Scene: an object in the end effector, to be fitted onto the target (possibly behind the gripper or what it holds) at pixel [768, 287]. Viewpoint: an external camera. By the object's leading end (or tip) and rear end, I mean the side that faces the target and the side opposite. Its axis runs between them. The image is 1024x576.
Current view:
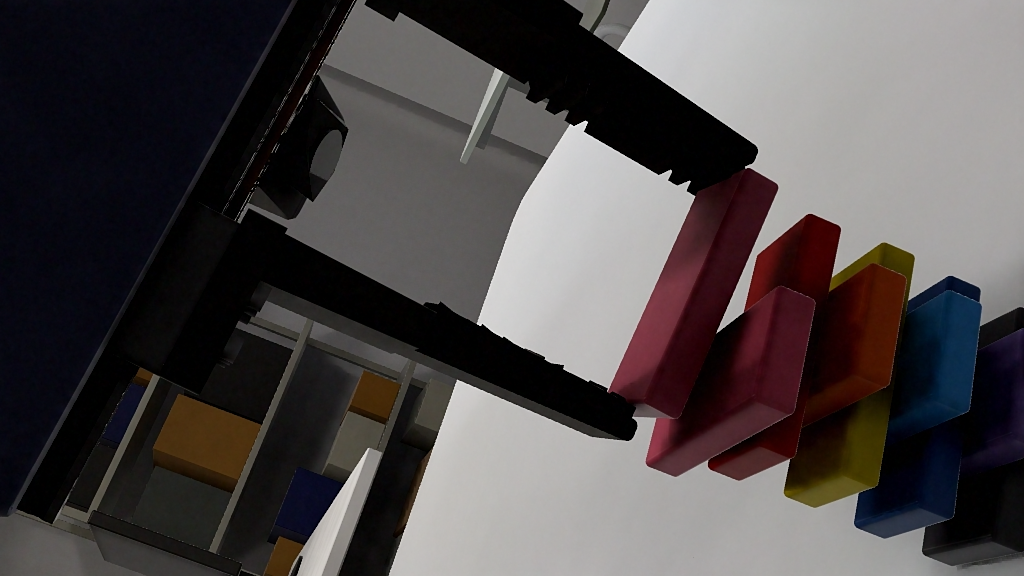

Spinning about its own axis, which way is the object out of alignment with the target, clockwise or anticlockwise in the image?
It's out clockwise.
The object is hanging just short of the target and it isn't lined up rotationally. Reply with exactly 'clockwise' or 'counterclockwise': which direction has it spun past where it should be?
clockwise
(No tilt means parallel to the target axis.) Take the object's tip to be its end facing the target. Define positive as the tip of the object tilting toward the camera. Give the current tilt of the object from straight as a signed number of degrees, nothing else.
-4
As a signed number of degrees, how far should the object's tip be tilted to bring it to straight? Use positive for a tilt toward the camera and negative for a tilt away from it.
+4°
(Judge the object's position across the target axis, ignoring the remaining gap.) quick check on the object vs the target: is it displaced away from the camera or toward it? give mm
toward the camera, 3 mm
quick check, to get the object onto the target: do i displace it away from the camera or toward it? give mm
away from the camera, 3 mm
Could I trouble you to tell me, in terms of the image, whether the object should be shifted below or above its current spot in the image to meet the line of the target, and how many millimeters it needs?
Above, 7 mm
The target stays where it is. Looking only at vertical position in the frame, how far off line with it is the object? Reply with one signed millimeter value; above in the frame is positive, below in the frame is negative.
-7 mm
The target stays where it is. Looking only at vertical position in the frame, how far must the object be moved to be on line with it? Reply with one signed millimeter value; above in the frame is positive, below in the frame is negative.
+7 mm
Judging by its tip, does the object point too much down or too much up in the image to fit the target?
down
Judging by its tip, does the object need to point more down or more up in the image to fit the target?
up
